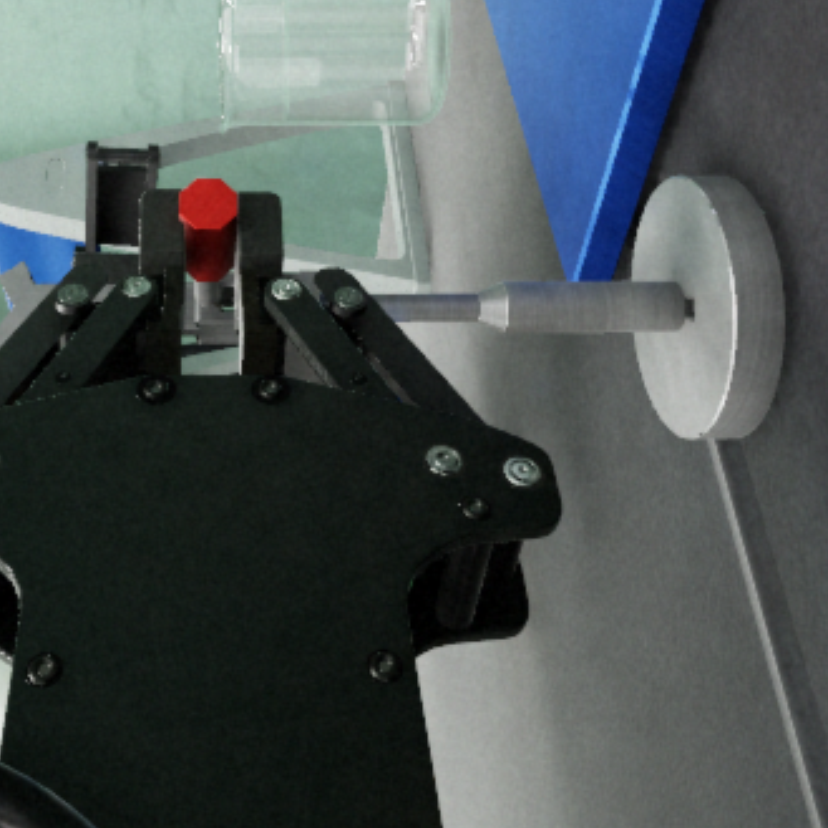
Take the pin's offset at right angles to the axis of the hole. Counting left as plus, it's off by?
4.6 mm
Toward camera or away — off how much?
1.9 mm toward the camera.
